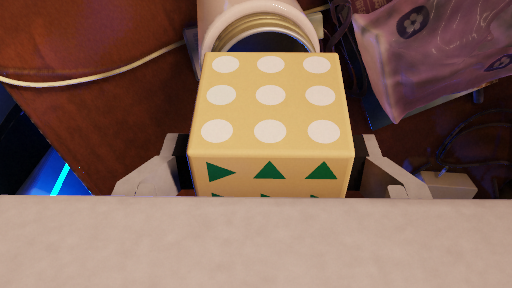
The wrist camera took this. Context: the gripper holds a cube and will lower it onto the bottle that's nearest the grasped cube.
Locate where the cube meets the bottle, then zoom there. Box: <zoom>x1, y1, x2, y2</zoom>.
<zoom>130, 0, 400, 270</zoom>
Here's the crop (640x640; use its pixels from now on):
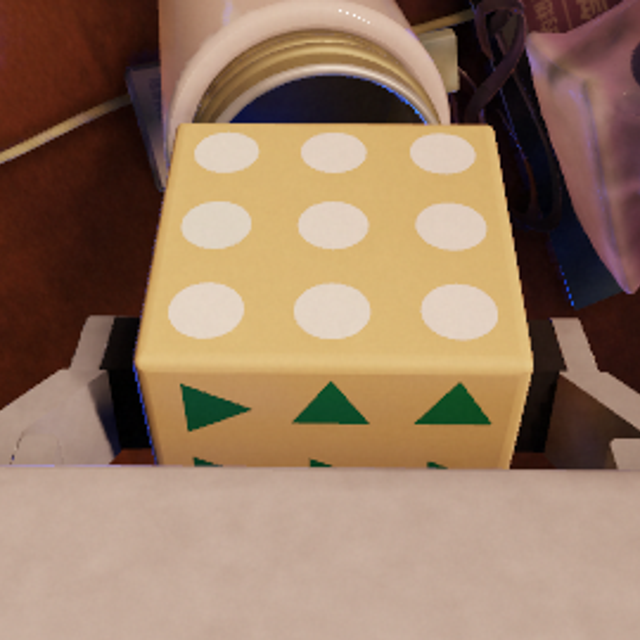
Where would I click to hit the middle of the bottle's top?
(323,191)
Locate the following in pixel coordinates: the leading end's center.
(332,237)
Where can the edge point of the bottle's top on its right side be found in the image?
(449,150)
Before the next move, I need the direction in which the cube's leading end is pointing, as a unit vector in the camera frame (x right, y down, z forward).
[0.03, -0.75, 0.66]
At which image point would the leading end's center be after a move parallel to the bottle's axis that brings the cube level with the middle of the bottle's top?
(323,209)
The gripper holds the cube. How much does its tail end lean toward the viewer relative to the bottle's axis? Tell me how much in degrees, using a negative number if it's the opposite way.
-9
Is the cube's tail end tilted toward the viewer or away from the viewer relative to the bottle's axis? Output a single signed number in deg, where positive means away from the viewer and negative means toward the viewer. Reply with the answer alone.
9
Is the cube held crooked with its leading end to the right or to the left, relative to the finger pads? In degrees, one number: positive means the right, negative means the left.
0
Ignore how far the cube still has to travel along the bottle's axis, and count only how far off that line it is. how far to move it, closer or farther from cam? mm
closer, 4 mm
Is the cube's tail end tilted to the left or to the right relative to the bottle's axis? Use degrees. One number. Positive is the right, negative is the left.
-12
